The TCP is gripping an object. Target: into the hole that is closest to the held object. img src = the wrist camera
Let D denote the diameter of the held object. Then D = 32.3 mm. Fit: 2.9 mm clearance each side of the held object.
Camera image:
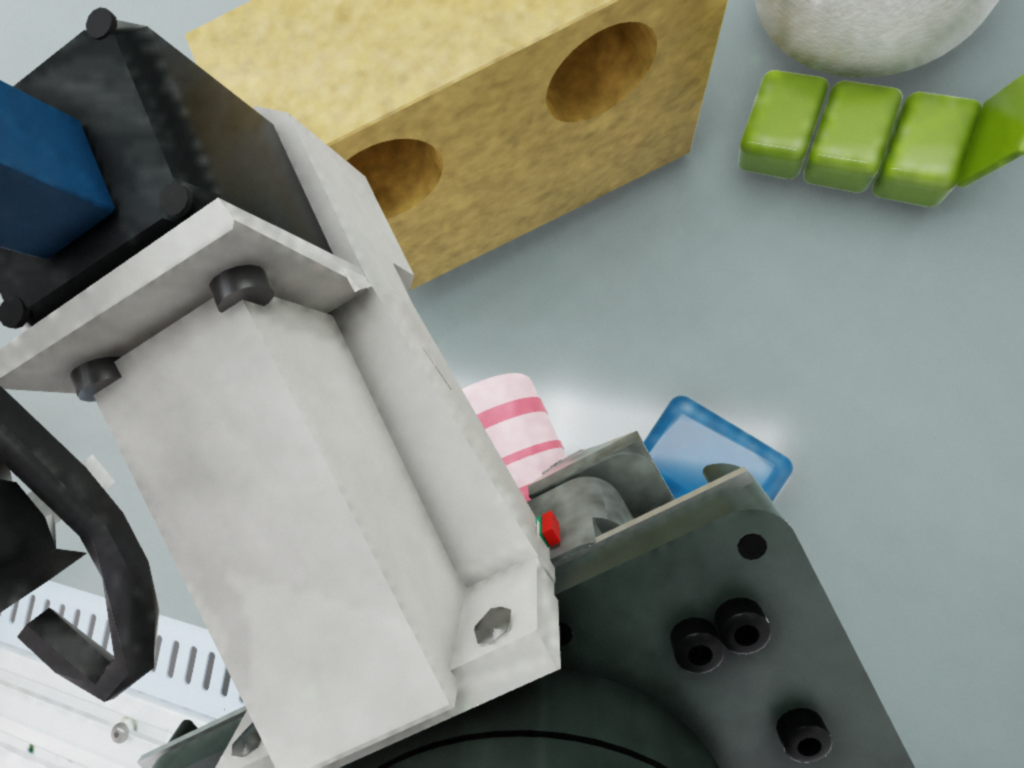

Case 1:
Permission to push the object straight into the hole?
Yes. It's lined up and straight, so push it straight in.
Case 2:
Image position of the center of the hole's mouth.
(386, 183)
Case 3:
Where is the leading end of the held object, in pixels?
(477, 396)
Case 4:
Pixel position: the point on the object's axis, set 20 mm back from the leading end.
(505, 459)
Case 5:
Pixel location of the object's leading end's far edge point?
(483, 408)
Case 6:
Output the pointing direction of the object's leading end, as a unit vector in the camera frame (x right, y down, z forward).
[-0.40, -0.88, 0.26]
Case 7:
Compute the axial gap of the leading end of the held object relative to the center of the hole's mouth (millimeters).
74.7 mm
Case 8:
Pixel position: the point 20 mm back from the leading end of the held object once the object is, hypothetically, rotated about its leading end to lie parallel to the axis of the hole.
(506, 459)
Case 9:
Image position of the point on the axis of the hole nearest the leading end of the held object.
(482, 392)
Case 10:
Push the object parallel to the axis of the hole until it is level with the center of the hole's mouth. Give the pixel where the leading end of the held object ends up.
(382, 188)
